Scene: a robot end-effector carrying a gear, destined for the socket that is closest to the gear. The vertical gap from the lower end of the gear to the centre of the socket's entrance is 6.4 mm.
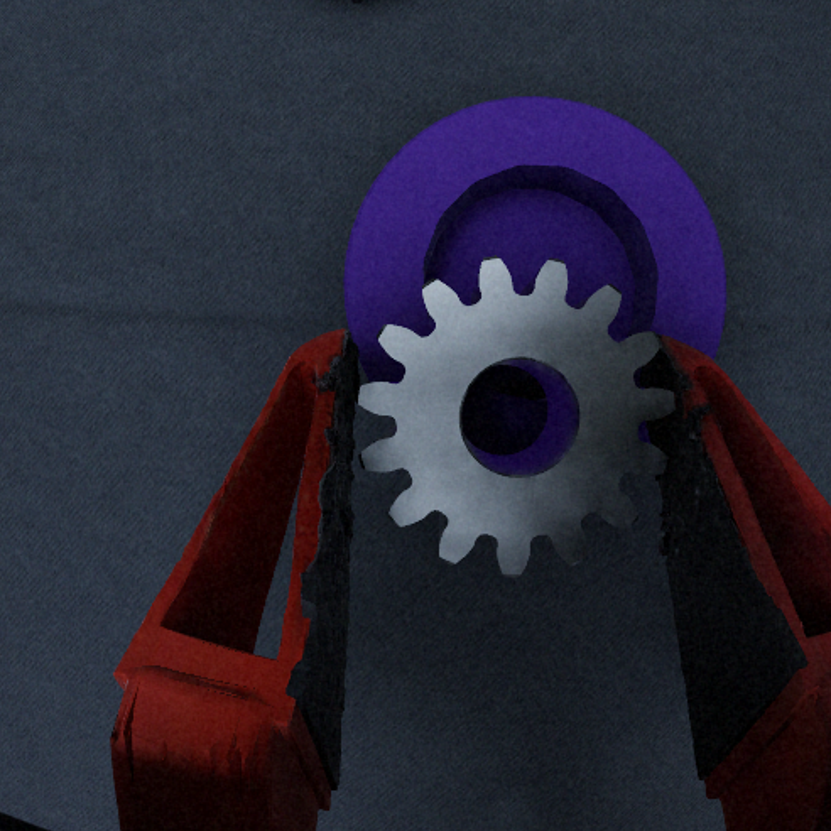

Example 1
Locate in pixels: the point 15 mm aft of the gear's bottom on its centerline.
(511, 414)

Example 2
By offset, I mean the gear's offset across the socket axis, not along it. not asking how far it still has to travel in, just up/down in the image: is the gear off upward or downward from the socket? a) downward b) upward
a

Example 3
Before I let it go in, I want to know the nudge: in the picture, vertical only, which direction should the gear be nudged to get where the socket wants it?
Up

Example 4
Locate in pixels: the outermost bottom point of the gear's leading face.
(502, 536)

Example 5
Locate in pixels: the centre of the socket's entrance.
(543, 279)

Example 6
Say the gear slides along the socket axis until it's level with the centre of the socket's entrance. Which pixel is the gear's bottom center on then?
(499, 409)

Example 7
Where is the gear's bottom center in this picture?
(502, 410)

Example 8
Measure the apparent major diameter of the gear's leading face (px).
255

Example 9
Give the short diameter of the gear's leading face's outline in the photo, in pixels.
249

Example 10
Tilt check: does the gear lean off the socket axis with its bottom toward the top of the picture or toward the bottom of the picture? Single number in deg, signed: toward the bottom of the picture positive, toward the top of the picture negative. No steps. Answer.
-0.7

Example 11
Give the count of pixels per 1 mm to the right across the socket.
5.5

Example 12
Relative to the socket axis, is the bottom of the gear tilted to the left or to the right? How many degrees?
0.6° right
